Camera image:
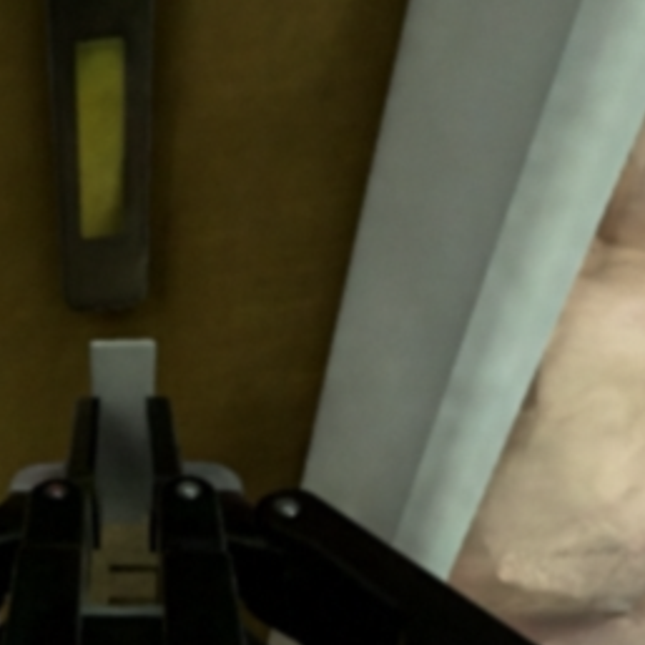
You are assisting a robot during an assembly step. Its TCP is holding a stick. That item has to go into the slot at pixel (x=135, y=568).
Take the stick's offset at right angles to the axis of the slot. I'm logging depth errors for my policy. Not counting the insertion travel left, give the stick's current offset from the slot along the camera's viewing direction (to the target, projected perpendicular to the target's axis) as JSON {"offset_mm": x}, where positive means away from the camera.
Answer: {"offset_mm": -3}

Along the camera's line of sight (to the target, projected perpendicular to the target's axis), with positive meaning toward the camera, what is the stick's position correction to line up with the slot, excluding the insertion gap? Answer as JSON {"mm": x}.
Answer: {"mm": -3}

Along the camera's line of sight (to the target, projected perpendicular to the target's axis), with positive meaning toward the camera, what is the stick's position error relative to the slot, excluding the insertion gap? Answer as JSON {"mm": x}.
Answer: {"mm": 3}

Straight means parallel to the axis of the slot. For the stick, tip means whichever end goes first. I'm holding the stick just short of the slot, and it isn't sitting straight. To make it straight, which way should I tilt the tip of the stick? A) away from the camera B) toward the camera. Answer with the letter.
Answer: A

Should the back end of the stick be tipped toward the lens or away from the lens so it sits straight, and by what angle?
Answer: Toward the lens, 3°

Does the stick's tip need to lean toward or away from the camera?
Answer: It needs to lean away from the camera.

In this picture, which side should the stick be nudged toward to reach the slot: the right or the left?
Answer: It should be nudged toward the right.

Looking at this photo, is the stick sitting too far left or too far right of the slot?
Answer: It's sitting too far left.
